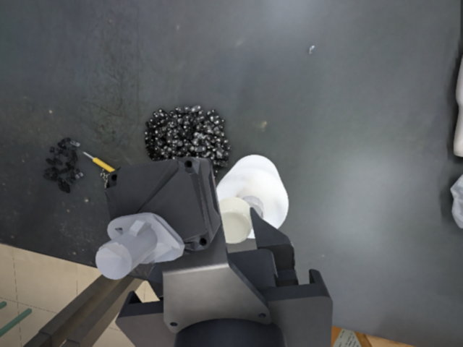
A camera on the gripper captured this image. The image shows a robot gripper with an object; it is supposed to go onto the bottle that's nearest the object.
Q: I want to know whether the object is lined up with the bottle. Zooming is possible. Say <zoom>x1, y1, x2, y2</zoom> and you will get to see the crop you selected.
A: <zoom>190, 170, 290, 270</zoom>
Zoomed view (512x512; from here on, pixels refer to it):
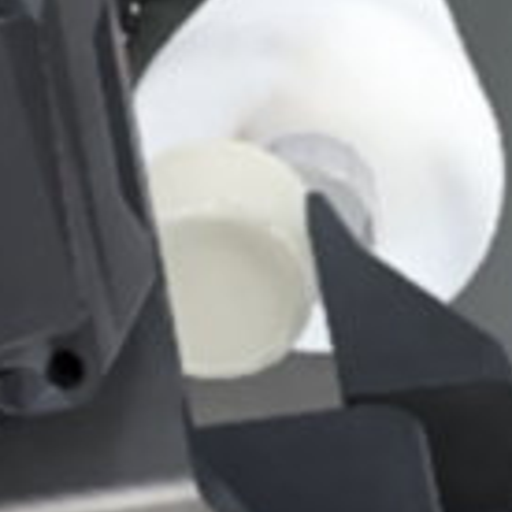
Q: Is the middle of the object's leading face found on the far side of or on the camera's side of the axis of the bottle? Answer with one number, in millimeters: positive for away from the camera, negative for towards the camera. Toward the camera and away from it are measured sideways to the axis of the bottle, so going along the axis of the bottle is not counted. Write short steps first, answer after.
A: Leading end at [218, 227], bottle at [304, 234]
Gap along the axis ≈ 10.1 mm
Pushed straight on, it lands at [224, 208]
Its miss has a component of 7.2 px towards the camera
Scale that way ≈ 4.43 px/mm
Offset = 7.2 / 4.43 = 1.6 mm
=> -1.6
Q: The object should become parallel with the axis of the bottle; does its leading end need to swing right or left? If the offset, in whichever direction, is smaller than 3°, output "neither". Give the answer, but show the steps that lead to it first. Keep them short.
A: Leading end at [218, 227]
20 mm back along its center line: [213, 280]
If it were straight, that would be at [204, 269]
The difference has a component of 10.8 px right
At about 5.45 px/mm, that's 10.8 / 5.45 = 2.0 mm
Its tail end leans asin(2.0 / 20) = 6° that way, so its leading end points left
=> right
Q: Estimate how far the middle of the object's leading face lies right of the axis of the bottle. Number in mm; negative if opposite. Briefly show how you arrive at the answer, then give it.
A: Leading end at [218, 227], bottle at [304, 234]
Gap along the axis ≈ 10.1 mm
Pushed straight on, it lands at [224, 208]
Its miss has a component of 84.3 px left
Scale that way ≈ 4.75 px/mm
Offset = 84.3 / 4.75 = 17.7 mm
=> -17.7
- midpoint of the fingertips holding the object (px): [214, 234]
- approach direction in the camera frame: [0.13, -0.19, 0.97]
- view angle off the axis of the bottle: 23°
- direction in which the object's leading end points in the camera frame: [0.05, -0.29, 0.95]
